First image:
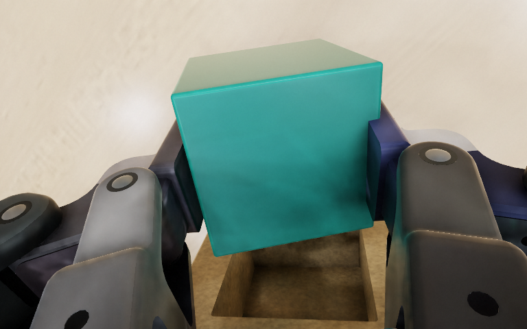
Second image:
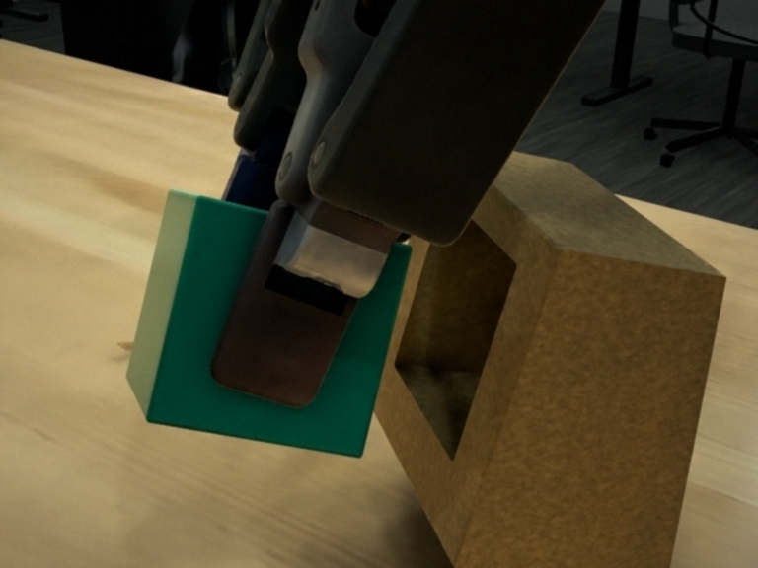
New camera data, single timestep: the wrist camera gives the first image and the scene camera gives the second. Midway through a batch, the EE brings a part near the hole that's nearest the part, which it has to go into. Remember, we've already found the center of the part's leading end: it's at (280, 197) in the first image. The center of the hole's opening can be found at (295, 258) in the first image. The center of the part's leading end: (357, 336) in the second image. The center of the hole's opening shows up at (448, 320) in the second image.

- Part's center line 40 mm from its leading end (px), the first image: (267, 76)
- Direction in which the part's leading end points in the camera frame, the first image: [0.12, 0.87, 0.48]
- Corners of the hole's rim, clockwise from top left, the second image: (445, 190), (517, 265), (452, 464), (393, 365)
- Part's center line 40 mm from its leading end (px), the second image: (179, 299)
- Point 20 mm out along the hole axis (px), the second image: (366, 308)
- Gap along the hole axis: 21.5 mm
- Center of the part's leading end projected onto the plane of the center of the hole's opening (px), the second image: (446, 348)
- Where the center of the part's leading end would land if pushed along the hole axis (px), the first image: (288, 247)
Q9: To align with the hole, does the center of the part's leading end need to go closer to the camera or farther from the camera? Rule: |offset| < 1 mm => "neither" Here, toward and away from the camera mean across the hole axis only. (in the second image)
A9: neither
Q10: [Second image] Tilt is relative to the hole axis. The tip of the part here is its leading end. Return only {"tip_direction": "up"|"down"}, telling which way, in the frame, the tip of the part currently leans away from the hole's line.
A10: {"tip_direction": "down"}
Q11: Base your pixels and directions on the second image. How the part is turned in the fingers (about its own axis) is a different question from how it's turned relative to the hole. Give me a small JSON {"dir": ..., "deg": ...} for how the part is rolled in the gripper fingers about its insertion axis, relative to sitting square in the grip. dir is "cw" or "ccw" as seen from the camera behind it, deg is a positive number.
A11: {"dir": "ccw", "deg": 10}
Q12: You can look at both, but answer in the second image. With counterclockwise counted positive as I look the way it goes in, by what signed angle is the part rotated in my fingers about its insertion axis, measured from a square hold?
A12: 10°
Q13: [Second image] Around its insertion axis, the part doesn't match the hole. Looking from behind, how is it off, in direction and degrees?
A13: Counter-clockwise by 16°
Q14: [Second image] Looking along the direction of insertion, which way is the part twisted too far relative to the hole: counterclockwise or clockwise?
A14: counterclockwise
